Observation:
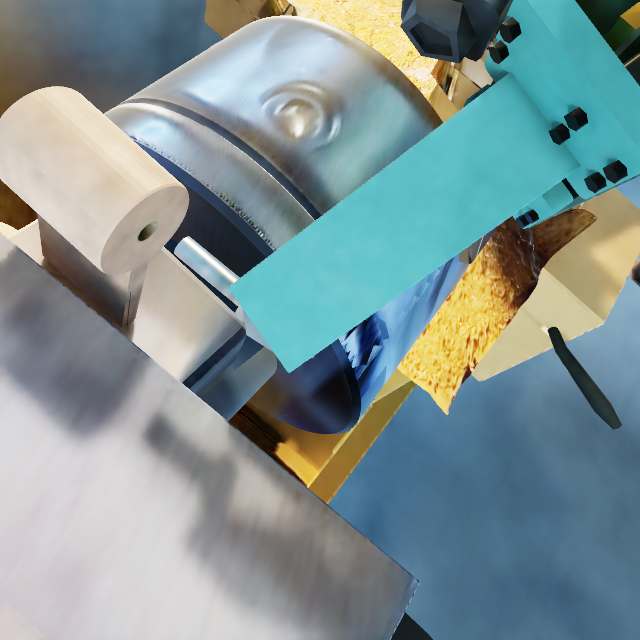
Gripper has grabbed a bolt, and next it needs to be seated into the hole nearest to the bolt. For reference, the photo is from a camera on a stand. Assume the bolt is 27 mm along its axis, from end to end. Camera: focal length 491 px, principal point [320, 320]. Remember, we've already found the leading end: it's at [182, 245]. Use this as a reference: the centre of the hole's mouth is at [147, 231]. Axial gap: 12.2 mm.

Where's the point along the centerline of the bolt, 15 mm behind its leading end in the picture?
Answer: [227, 282]

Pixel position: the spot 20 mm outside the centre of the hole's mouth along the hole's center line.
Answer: [201, 280]

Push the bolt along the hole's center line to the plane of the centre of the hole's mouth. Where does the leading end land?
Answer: [147, 214]

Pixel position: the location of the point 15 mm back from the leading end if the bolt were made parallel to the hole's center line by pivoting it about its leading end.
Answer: [225, 284]

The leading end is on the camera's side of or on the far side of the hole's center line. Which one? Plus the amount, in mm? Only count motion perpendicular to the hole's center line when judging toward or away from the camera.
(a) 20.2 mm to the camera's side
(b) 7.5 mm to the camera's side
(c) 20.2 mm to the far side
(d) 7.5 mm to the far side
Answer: b

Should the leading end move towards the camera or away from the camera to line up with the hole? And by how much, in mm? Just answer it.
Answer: away, 7.5 mm

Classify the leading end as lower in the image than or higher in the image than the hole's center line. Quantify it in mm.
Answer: higher, 3.4 mm

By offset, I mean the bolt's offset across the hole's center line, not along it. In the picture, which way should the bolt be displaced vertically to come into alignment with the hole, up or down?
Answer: Down

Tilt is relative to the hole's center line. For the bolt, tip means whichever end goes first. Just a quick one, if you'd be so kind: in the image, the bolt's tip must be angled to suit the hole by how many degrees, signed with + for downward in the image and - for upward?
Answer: -3°

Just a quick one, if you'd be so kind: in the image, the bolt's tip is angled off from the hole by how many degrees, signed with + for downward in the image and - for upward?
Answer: +3°
